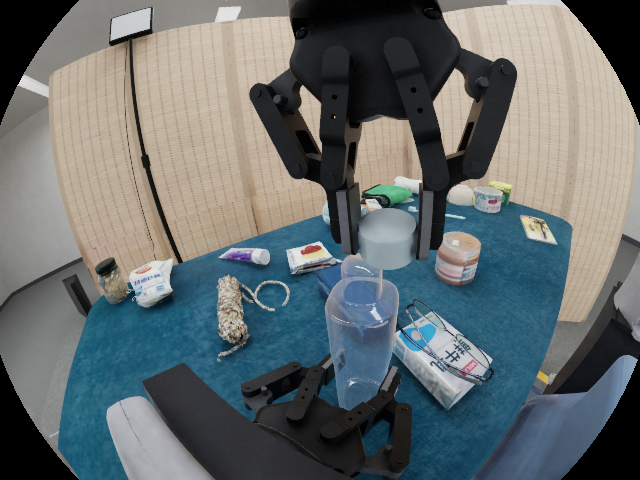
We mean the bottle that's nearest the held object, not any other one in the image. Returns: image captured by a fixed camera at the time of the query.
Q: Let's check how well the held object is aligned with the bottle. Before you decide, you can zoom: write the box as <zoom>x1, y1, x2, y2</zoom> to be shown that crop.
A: <zoom>290, 150, 470, 330</zoom>
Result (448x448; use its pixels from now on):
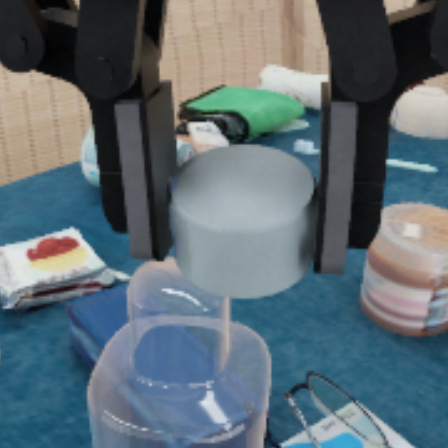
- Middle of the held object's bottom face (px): (243, 246)
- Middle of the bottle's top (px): (179, 282)
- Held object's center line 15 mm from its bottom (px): (242, 194)
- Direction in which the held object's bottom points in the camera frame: [0.19, 0.79, 0.58]
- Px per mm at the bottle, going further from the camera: 2.1
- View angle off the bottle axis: 58°
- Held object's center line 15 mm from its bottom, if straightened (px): (244, 187)
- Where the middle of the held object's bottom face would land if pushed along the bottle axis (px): (243, 286)
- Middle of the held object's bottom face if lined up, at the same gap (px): (177, 243)

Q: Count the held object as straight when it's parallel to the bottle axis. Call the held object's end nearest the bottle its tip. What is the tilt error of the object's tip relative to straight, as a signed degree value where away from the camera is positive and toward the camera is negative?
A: +11°

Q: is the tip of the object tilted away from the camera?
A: yes

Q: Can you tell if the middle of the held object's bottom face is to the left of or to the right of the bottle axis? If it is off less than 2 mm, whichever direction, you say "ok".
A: Right
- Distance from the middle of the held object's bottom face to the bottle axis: 16.1 mm
